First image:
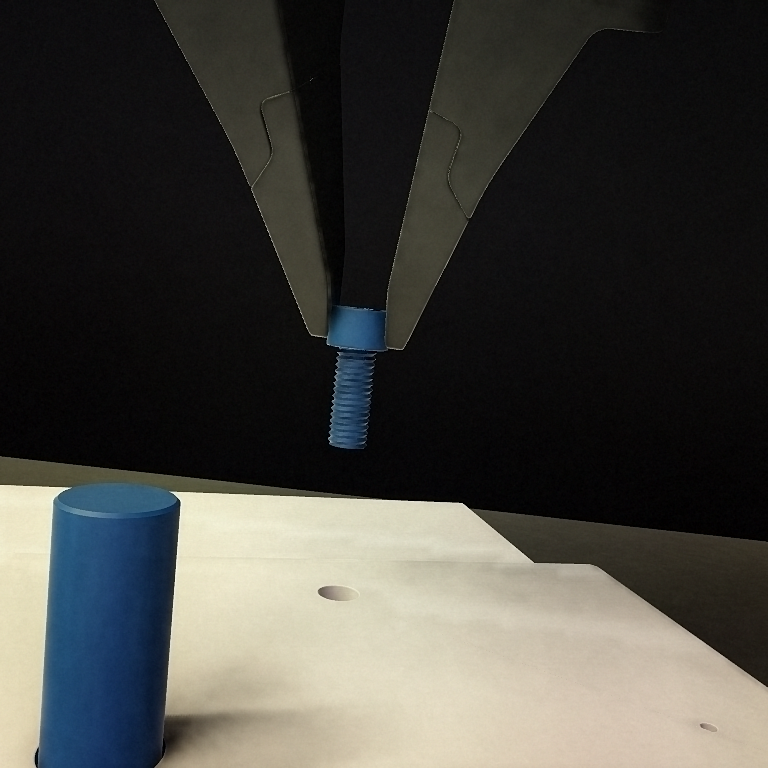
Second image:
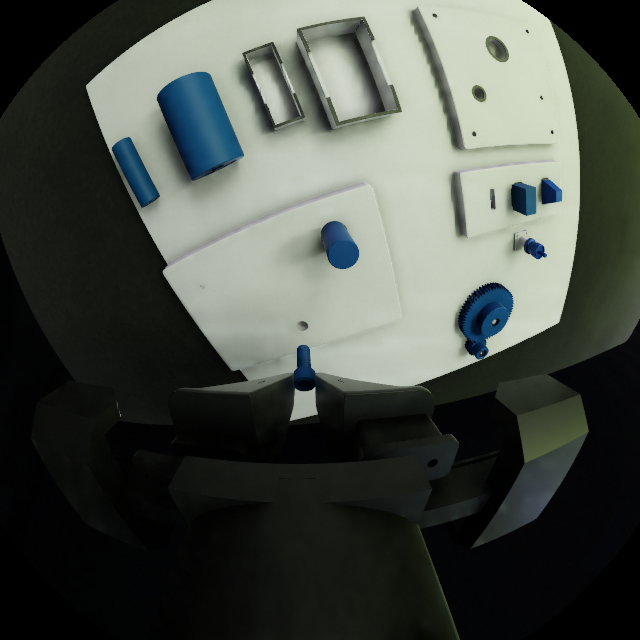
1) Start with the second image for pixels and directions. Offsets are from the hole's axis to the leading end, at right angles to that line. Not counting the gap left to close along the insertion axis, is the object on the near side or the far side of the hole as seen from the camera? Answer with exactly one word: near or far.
near
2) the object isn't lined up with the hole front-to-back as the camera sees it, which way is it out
forward, toward the camera
